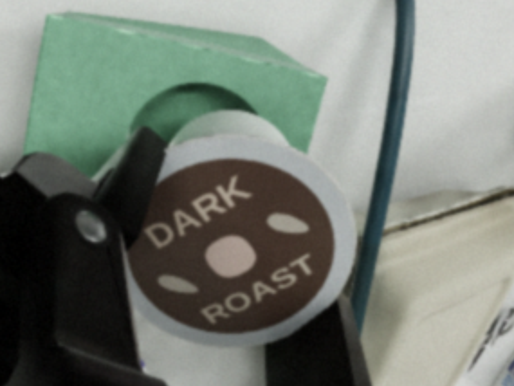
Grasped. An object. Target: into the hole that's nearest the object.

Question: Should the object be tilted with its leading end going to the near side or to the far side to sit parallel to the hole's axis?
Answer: far side

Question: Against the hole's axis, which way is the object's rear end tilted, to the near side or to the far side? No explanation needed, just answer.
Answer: far side

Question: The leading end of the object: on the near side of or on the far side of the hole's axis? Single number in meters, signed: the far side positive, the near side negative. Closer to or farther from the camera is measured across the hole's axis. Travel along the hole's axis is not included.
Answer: 0.0045

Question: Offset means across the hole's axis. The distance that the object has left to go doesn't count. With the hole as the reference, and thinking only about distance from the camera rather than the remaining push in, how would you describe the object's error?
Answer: Further from the camera than the target

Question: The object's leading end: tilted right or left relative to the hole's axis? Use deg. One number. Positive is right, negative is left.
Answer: 6

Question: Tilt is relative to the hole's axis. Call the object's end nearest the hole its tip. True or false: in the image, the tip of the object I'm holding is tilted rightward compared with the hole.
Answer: True
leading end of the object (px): (229, 172)
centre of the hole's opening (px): (196, 153)
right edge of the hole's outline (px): (267, 138)
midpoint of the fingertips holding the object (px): (222, 237)
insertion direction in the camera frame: [-0.04, -0.21, 0.98]
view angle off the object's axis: 23 degrees
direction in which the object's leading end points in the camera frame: [0.05, -0.28, 0.96]
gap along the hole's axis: 0.0099 m
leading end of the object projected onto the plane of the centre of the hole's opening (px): (226, 162)
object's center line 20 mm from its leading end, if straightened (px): (237, 198)
